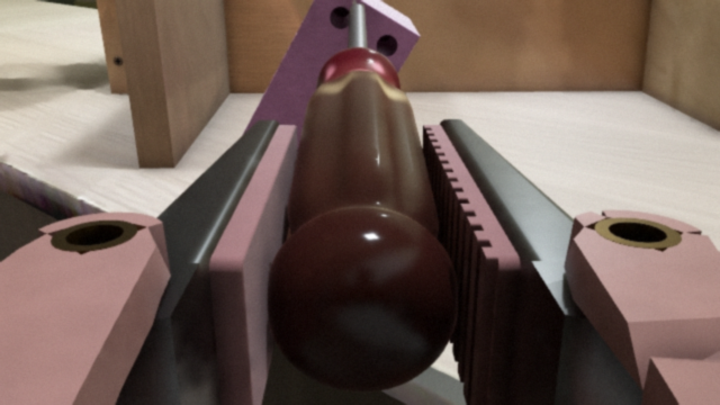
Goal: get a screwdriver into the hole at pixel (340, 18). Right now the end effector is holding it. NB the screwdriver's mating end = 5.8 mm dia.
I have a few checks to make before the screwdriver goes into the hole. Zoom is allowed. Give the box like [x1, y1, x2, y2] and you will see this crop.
[290, 0, 410, 120]
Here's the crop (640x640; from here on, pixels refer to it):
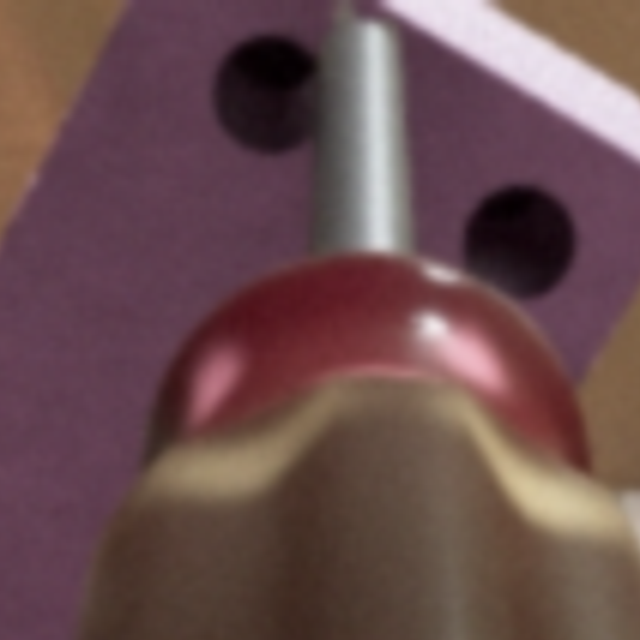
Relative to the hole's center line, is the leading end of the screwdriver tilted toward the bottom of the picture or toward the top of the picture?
up
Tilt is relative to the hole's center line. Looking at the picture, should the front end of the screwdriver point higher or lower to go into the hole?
lower
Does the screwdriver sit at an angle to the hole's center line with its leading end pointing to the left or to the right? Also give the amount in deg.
0°
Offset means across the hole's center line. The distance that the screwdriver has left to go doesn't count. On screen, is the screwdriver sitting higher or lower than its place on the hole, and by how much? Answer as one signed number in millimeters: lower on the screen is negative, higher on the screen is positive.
+6.0 mm
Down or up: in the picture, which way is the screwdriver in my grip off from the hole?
up
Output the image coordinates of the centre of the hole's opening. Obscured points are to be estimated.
(270, 95)
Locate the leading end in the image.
(358, 37)
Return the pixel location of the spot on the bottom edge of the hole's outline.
(270, 155)
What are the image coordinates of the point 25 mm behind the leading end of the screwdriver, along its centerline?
(359, 108)
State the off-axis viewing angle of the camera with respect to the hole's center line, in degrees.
7°
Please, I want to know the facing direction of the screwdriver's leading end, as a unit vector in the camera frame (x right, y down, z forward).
[-0.01, -0.47, 0.88]
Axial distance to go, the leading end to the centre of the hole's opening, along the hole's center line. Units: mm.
Hard to tell from nearly end-on: probably 2 to 30 mm. A side view would help.
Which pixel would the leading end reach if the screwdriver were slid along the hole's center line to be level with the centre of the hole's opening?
(357, 14)
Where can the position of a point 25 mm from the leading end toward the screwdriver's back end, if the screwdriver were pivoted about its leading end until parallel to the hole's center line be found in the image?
(360, 81)
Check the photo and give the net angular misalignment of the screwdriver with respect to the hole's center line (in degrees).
4°
